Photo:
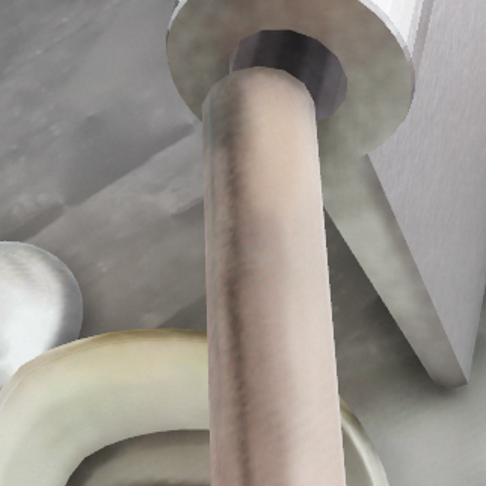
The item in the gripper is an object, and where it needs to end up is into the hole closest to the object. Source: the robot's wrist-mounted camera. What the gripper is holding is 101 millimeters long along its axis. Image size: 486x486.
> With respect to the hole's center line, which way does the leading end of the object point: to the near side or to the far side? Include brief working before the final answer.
If it were straight, the object would be seen about 50° from end-on
It's seen about 42° from end-on
Its tail end leans 50 - 42 = 8° to the near side, so its leading end points to the far side
=> far side
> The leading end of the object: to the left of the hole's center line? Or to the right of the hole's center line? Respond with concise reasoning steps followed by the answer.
Leading end at (257, 114), hole at (287, 78)
Gap along the axis ≈ 4.4 mm
Pushed straight in, it lands at (267, 78)
Its miss has a component of 19.9 px left
Scale that way ≈ 10.17 px/mm
Offset = 19.9 / 10.17 = 2.0 mm
=> left
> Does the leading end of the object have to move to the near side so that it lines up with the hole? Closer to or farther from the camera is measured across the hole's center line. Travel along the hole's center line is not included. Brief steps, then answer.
Leading end at (257, 114), hole at (287, 78)
Gap along the axis ≈ 4.4 mm
Pushed straight in, it lands at (267, 78)
Its miss has a component of 5.4 px to the far side
Scale that way ≈ 7.48 px/mm
Offset = 5.4 / 7.48 = 0.7 mm
=> yes
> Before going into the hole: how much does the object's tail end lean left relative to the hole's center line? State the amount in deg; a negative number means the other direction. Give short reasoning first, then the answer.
Leading end at (257, 114)
30 mm back along its center line: (271, 369)
If it were straight, that would be at (186, 382)
The difference has a component of 77.8 px right
At about 11.39 px/mm, that's 77.8 / 11.39 = 6.8 mm
Its tail end leans asin(6.8 / 30) = 13° that way, so its leading end points left
=> -13
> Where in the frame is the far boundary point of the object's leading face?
(248, 157)
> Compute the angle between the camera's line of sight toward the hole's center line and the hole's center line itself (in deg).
48
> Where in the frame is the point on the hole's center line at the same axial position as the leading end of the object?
(278, 115)
